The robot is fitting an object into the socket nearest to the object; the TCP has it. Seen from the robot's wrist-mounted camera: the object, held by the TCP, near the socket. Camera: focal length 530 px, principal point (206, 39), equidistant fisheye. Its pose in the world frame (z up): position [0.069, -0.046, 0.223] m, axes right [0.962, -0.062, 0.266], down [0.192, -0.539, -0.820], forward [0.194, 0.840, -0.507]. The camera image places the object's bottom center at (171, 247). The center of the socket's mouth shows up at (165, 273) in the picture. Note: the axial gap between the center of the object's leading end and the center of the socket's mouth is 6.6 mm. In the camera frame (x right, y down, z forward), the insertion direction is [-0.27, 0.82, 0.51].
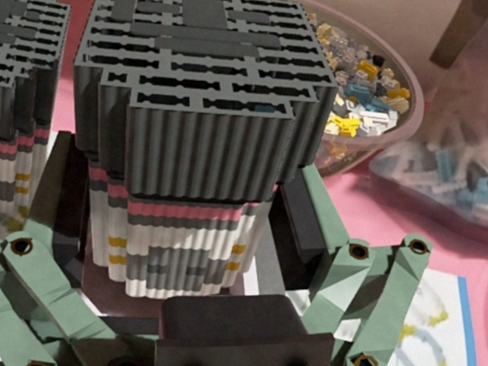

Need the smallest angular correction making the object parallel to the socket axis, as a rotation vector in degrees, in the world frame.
[4, 8, 0]

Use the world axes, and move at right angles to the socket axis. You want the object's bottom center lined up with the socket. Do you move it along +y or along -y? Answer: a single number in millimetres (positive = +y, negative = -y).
-8.5

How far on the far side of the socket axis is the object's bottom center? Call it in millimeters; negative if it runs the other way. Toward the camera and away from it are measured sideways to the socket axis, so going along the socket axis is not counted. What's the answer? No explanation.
8.4

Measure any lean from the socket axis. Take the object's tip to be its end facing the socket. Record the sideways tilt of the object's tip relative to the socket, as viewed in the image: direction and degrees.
Right, 8.8°

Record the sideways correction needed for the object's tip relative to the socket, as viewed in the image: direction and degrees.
Left, 8.8°

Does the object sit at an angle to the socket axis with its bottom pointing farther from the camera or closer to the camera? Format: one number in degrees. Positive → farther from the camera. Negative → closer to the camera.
-1.4

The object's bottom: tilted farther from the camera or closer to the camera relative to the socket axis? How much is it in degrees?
1.4° closer

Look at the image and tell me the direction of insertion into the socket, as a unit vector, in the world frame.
[0.00, 0.00, -1.00]

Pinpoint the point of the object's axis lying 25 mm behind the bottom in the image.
(177, 204)

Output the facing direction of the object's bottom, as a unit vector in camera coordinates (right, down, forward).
[-0.13, 0.88, 0.47]

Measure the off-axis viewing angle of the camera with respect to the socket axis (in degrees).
34.3

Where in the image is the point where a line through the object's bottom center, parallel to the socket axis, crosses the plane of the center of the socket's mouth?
(167, 256)
